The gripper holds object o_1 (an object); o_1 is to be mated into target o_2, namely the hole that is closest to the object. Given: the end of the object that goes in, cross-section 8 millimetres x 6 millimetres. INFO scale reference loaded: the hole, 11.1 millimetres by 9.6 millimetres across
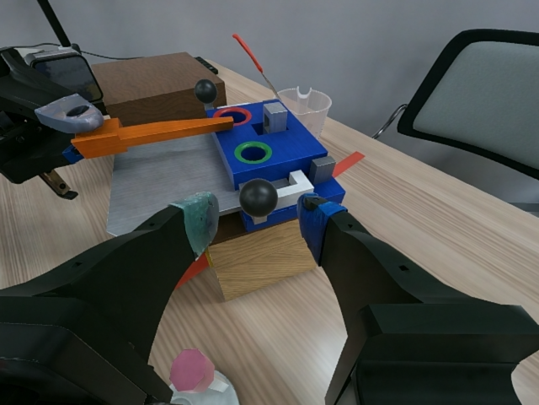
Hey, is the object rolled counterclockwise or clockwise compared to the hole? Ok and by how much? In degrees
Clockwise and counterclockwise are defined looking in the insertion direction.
Can't tell exactly from this view: probably between 50° clockwise and 7° clockwise. I'd look again from closer, or from another side.
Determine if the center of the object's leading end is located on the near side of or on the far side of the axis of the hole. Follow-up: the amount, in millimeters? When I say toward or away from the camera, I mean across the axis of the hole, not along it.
Can't tell exactly from this view: probably between 0.0 mm and 11.0 mm to the far side. I'd look again from closer, or from another side.
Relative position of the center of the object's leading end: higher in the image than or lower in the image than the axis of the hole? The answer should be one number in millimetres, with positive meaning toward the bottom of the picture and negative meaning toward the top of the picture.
-4.8
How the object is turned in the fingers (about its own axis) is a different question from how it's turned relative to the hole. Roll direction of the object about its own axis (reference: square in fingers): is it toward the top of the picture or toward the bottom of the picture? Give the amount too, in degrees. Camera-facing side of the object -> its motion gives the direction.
Unclear from this view: somewhere between 16° up and 27° down. A closer look or another angle would help.
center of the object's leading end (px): (233, 122)
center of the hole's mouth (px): (266, 123)
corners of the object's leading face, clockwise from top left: (231, 116), (233, 120), (234, 128), (232, 124)
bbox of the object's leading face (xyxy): [231, 116, 234, 128]
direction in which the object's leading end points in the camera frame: [0.92, -0.26, 0.28]
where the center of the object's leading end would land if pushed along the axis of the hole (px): (264, 117)
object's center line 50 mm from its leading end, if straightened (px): (165, 133)
